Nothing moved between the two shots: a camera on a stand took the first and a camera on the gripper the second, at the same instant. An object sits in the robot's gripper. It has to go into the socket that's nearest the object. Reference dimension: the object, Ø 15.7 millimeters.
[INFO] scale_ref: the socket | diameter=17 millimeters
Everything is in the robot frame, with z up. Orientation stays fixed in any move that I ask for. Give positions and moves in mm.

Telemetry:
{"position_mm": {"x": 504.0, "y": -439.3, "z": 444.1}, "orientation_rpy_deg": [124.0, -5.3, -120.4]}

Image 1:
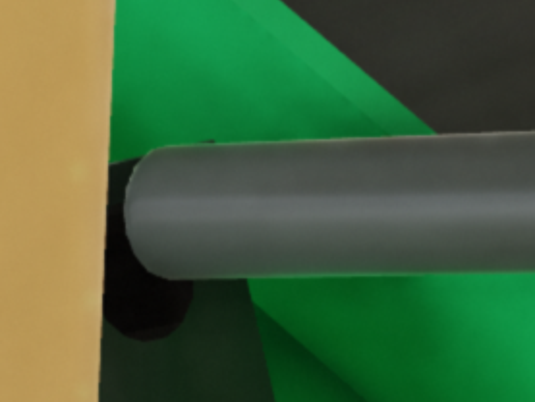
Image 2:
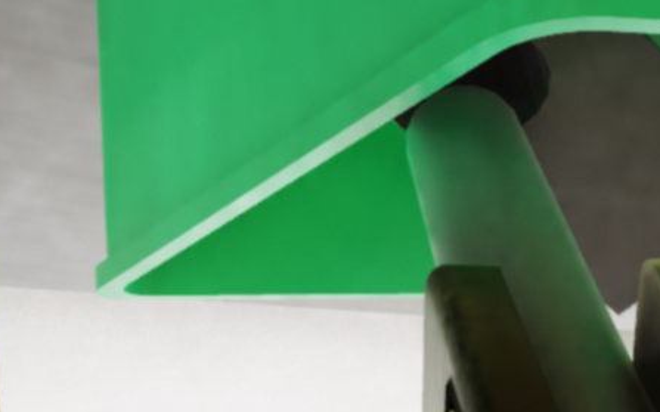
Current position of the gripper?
{"x": 504.0, "y": -439.3, "z": 444.1}

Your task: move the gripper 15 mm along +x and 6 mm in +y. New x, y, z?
{"x": 519.0, "y": -433.3, "z": 444.1}
